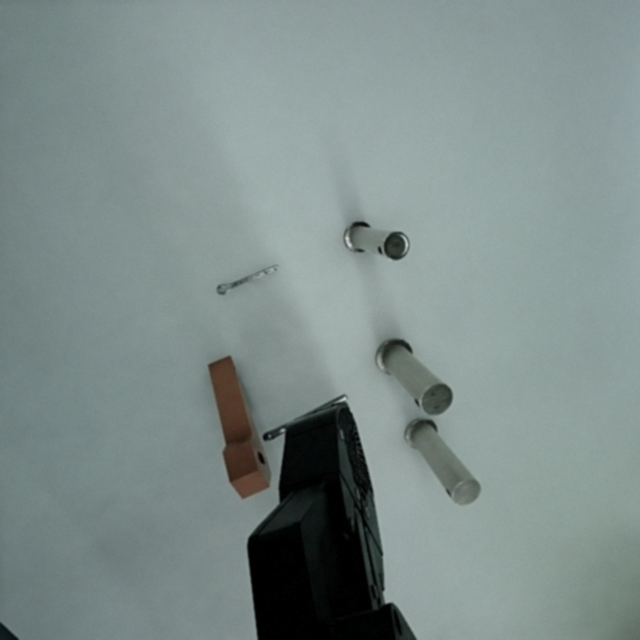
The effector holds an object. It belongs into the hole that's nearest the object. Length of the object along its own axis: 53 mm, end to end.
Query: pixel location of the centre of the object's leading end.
(263, 439)
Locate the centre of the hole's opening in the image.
(261, 457)
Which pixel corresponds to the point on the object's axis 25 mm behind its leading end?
(302, 419)
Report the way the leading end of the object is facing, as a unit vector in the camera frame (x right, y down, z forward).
[-0.90, 0.44, -0.07]
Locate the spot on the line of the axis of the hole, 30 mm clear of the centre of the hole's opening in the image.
(309, 436)
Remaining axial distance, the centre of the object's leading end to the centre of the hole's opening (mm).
5.3 mm
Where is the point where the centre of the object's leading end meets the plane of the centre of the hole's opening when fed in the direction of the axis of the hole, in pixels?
(254, 442)
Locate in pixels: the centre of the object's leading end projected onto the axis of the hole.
(269, 454)
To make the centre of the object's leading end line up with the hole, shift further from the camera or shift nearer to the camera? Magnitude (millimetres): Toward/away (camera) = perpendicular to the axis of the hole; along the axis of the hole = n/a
Unclear from this view: probably between 1.0 mm nearer and 10.0 mm further. A closer look or another angle would help.
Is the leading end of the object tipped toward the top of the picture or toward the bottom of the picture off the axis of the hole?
down
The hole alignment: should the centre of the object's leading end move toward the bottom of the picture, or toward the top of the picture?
down
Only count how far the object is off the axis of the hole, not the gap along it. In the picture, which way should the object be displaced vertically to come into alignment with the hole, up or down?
Down
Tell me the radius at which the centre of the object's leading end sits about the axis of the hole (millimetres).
9.4
